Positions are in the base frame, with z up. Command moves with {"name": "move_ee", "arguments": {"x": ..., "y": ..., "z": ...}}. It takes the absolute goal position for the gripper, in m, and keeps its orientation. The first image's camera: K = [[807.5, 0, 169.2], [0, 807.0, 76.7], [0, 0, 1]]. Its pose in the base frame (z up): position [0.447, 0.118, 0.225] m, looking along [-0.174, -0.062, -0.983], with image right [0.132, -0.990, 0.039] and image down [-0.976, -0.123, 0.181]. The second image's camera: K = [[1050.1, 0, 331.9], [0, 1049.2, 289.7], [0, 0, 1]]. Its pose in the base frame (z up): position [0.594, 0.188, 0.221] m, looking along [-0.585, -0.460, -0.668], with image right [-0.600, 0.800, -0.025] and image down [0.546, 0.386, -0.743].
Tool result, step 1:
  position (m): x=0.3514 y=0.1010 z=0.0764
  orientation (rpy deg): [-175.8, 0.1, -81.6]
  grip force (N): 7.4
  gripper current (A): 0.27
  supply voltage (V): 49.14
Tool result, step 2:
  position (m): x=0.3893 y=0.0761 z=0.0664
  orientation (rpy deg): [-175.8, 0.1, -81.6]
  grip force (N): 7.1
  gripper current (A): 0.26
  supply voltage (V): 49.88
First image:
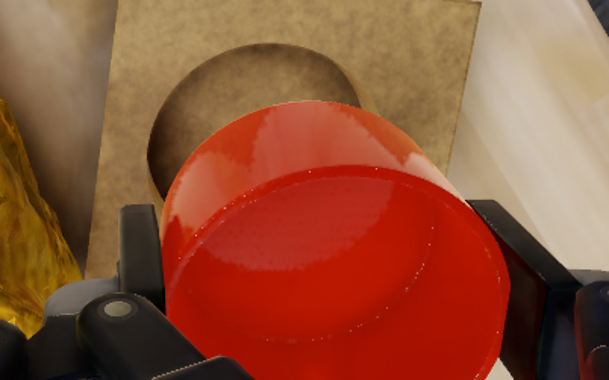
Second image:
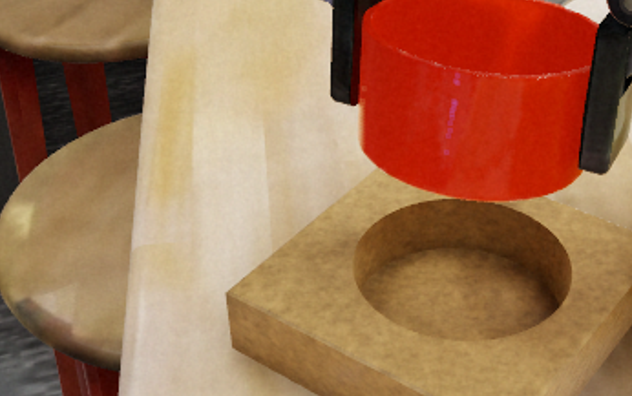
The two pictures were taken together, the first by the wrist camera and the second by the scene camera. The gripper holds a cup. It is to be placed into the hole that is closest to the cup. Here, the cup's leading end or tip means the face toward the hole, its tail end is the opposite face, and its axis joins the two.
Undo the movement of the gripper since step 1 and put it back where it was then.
{"name": "move_ee", "arguments": {"x": 0.3514, "y": 0.1010, "z": 0.0764}}
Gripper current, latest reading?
0.26 A
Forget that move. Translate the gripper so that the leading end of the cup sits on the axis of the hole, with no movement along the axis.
{"name": "move_ee", "arguments": {"x": 0.3928, "y": 0.0780, "z": 0.0664}}
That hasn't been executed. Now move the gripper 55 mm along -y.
{"name": "move_ee", "arguments": {"x": 0.3893, "y": 0.0211, "z": 0.0664}}
